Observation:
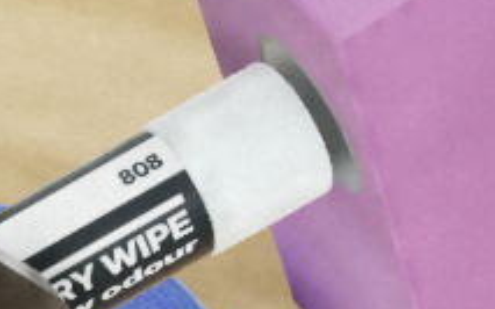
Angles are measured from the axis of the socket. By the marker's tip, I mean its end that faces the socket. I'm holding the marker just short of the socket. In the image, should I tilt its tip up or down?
Up
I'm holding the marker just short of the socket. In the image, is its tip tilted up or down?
Down
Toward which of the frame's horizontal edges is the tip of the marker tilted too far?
Toward the bottom edge
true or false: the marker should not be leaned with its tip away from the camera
true
